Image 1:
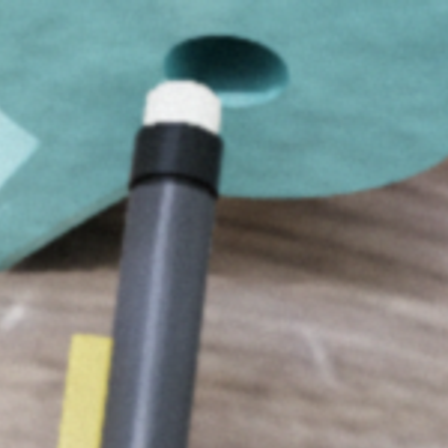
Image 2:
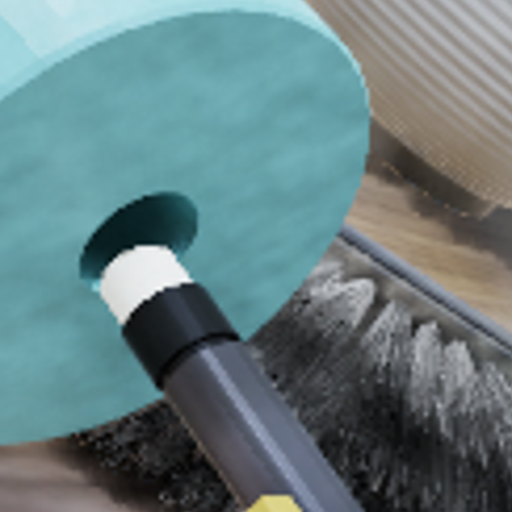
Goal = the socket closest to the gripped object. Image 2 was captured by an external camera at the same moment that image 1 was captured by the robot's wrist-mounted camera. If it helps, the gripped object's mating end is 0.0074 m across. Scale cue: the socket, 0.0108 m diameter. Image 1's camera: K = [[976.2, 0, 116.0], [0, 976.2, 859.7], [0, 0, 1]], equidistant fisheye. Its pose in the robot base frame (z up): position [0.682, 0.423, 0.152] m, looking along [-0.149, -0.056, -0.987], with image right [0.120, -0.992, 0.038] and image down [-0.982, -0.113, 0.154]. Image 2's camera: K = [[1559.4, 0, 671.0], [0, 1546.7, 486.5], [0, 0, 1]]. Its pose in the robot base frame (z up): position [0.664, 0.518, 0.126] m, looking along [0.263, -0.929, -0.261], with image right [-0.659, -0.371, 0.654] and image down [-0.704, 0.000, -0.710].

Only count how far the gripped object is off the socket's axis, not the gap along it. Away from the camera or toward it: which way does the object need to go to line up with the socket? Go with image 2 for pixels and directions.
away
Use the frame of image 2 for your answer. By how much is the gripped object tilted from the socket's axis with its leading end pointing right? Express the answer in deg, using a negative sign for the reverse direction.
5
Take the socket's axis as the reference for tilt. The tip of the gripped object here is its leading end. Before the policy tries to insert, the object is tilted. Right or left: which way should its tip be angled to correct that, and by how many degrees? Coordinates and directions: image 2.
Left, 5 degrees
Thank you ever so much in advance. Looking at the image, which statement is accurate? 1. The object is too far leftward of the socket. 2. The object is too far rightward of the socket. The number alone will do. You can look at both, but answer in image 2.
1
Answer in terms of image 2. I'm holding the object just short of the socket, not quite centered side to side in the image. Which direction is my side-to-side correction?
Rightward.
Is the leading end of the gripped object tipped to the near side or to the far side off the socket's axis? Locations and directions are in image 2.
near side
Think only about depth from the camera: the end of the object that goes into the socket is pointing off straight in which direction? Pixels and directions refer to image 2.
Toward the camera
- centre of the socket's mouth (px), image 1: [226, 72]
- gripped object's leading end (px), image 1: [185, 94]
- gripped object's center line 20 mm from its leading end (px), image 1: [160, 298]
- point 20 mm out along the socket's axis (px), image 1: [204, 260]
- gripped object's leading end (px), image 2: [132, 267]
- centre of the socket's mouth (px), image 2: [140, 244]
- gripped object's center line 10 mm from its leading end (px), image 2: [199, 363]
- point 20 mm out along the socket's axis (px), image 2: [288, 415]
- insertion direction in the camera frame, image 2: [-0.66, -0.70, 0.26]
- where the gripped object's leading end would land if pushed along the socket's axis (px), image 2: [110, 241]
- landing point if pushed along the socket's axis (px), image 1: [188, 69]
